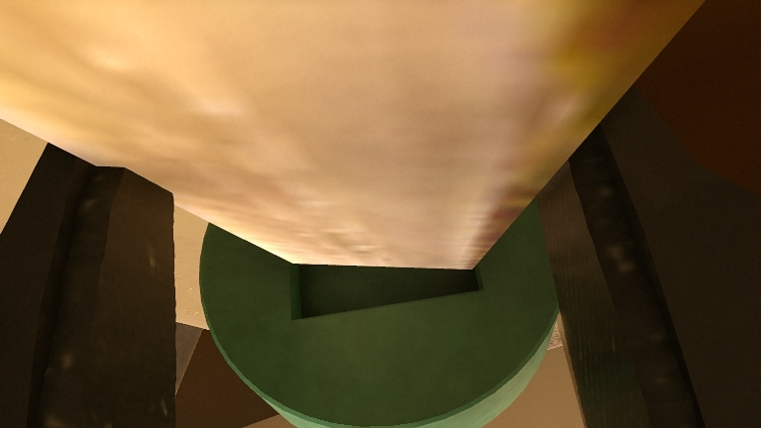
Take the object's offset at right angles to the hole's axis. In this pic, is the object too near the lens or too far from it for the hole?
Too far
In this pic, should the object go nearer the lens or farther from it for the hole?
Nearer
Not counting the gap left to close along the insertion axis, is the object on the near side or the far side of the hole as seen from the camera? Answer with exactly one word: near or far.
far
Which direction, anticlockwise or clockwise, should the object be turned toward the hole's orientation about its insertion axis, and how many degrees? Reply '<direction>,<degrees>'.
anticlockwise,11
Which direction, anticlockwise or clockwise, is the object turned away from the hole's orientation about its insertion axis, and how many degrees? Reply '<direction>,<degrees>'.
clockwise,11
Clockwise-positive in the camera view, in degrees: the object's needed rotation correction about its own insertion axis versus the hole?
-11°
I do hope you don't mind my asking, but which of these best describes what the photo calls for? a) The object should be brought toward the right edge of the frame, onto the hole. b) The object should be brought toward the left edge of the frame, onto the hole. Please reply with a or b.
b
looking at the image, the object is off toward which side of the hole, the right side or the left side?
the right side
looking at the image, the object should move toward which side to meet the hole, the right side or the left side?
the left side
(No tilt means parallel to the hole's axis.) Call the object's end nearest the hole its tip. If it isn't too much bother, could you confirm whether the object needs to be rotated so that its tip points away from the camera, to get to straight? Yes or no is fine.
No
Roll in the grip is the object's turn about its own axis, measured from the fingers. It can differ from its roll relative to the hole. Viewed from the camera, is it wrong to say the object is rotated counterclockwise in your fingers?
Yes
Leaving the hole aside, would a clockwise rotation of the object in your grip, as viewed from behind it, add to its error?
Yes
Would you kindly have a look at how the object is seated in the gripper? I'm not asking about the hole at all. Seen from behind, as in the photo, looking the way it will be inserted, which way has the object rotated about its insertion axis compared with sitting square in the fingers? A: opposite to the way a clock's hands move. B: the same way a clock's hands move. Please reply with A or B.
B
